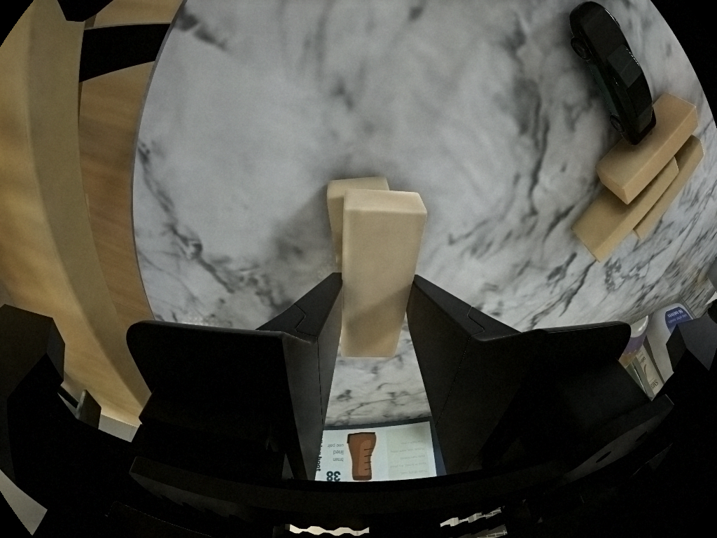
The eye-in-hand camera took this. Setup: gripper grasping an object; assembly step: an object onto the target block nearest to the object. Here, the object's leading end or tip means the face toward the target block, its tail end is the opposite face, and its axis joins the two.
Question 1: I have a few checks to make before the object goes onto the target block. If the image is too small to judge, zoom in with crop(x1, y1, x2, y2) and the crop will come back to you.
crop(240, 70, 520, 350)
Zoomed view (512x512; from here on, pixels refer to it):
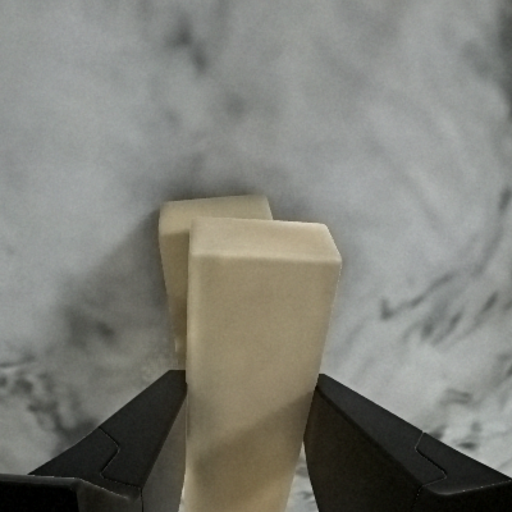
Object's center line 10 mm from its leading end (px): [246, 407]
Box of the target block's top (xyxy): [155, 222, 276, 456]
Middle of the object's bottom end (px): [243, 375]

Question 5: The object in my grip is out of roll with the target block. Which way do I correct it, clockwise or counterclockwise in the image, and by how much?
Counterclockwise, by 7°.

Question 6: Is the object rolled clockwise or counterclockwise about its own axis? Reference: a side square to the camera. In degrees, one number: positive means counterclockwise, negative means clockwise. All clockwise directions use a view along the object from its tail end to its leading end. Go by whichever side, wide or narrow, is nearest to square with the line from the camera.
-9
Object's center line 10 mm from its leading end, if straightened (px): [247, 409]

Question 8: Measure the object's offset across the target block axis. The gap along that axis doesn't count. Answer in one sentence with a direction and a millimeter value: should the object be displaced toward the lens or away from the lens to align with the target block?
It should be displaced 6.6 mm away from the lens.

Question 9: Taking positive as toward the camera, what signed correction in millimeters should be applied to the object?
-6.6 mm

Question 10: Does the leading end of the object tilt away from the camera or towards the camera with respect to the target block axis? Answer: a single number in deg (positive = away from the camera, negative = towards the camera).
4

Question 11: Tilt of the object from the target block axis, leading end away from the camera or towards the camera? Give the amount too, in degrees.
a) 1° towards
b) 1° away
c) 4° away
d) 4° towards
c
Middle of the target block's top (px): [227, 361]
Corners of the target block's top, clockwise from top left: [155, 232], [276, 222], [275, 449], [193, 456]
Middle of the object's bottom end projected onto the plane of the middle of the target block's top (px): [239, 339]

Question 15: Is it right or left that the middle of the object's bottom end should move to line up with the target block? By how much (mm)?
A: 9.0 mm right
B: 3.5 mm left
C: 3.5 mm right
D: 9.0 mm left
B
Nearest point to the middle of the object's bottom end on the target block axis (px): [229, 397]
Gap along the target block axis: 12.4 mm
